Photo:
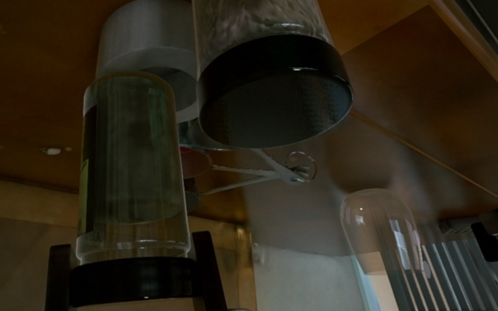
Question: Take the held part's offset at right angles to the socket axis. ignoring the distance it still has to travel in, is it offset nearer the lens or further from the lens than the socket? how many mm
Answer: nearer the lens, 15 mm
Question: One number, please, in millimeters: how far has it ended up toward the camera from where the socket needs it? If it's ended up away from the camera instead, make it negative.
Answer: +15 mm
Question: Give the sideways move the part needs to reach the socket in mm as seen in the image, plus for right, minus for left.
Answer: +16 mm
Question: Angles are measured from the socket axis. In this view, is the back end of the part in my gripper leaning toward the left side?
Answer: No
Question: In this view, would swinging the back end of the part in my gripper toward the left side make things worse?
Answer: No
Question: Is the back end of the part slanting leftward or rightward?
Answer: It slants rightward.
